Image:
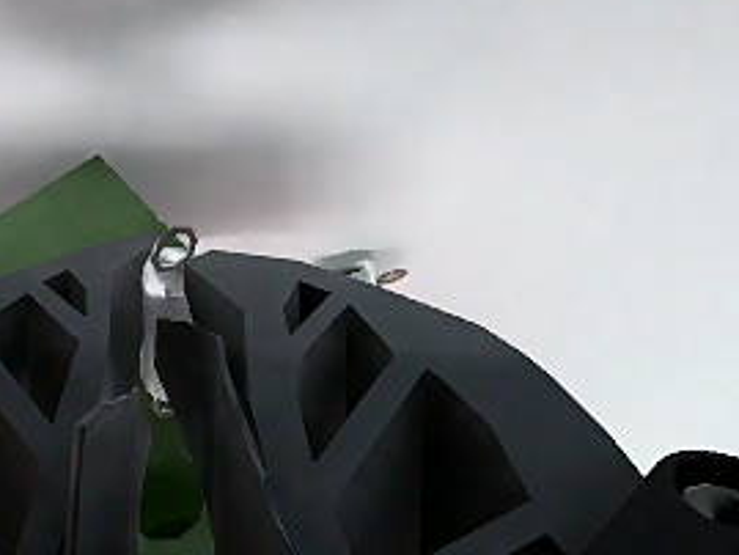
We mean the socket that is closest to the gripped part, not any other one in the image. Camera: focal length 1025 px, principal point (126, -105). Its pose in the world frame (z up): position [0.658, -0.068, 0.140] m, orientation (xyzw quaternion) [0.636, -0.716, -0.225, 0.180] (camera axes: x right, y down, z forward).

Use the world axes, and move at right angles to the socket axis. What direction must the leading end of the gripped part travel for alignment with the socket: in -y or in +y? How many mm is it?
2 mm +y

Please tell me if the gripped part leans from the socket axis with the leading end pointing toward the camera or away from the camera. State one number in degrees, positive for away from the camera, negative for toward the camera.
-11

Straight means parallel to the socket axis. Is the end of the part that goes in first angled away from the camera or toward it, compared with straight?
toward

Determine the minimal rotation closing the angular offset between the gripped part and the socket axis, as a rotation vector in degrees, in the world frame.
[0, -12, 6]

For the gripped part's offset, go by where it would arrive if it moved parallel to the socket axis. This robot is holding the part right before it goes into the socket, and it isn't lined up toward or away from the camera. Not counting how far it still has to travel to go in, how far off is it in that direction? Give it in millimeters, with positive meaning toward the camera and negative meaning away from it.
-7 mm

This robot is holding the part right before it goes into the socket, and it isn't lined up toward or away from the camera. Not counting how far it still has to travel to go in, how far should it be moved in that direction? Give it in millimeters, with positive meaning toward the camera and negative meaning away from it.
+7 mm

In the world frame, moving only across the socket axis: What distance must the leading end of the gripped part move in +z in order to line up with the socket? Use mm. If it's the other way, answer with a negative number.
7

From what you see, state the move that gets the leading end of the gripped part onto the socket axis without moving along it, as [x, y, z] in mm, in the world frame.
[0.0, 1.6, 7.5]

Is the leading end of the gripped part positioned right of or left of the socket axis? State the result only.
right

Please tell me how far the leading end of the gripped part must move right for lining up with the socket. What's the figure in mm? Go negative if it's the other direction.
-3

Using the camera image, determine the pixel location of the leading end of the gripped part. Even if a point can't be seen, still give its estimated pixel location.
(174, 415)

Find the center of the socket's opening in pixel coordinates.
(162, 493)

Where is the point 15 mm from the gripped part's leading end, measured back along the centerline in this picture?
(174, 311)

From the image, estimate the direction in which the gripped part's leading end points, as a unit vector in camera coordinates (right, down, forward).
[0.02, 0.93, 0.36]

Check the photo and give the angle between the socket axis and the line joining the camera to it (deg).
27

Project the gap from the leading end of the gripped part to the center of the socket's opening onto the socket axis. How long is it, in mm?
2 mm

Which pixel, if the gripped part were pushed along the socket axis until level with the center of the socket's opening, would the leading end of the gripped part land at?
(176, 426)

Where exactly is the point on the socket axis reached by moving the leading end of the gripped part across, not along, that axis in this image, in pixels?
(160, 483)
